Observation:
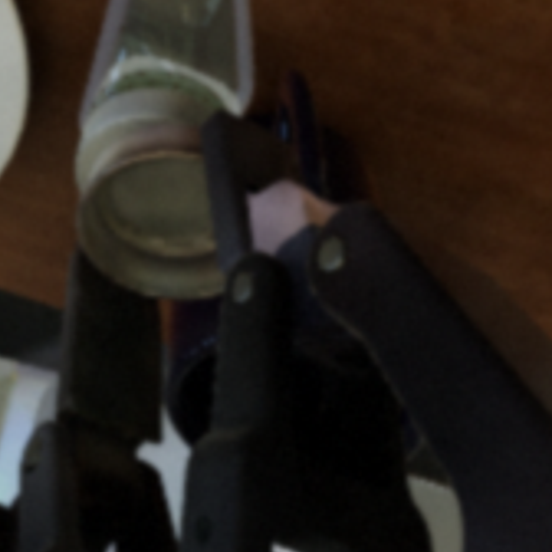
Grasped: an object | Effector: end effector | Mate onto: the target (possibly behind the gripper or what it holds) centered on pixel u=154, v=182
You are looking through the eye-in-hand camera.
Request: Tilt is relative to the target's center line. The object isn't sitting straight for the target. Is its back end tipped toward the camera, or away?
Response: Toward
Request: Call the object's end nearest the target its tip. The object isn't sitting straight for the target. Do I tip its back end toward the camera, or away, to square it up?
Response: Away
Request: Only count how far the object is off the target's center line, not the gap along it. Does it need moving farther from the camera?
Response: Yes.
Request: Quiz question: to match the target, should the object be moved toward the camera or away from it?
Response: Away from it
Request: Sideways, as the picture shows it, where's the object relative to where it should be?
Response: Too far right
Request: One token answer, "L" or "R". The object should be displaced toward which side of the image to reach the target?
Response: L
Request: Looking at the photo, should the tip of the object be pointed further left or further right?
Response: It should be pointed further right.
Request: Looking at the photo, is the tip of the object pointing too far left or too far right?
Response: It's pointing too far left.
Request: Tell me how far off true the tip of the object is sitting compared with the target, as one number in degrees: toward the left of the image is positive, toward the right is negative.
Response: 3°
